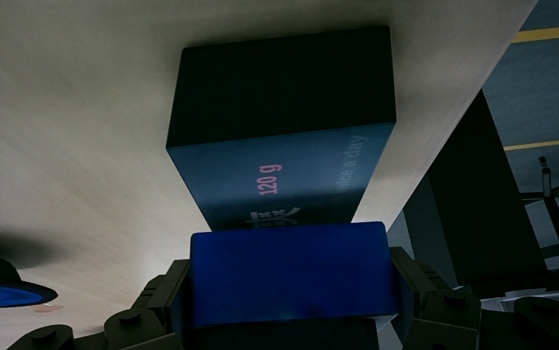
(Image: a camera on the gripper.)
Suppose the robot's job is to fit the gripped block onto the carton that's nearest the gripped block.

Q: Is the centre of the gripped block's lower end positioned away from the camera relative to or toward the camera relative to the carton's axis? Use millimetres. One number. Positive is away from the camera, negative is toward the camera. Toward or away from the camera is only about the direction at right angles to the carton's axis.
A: +0.3
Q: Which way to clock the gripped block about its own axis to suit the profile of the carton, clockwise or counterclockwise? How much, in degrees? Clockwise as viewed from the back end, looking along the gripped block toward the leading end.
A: Clockwise, 1°
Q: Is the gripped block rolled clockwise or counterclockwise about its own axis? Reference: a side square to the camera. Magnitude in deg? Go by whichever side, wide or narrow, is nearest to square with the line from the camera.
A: 0°
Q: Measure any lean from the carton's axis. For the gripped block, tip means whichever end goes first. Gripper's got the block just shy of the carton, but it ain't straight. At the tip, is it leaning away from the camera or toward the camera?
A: Away
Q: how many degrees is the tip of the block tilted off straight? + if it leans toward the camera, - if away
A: -4°
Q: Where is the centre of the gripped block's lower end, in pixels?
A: [286, 255]
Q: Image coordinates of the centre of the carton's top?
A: [283, 236]
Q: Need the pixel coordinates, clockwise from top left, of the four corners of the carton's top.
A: [161, 147], [399, 122], [331, 270], [238, 281]
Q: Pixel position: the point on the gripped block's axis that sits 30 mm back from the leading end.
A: [291, 336]
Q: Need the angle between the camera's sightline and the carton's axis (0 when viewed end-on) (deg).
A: 74°
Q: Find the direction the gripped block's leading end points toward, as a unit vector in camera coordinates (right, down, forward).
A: [-0.05, -0.88, 0.47]
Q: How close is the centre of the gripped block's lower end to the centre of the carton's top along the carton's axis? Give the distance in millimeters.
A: 7.6 mm
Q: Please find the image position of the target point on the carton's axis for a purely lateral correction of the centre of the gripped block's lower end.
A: [286, 255]
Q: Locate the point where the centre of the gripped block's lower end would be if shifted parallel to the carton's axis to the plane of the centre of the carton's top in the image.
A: [284, 236]
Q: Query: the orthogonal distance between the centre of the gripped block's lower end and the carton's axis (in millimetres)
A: 0.3 mm
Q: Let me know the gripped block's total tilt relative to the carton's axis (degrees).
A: 5°
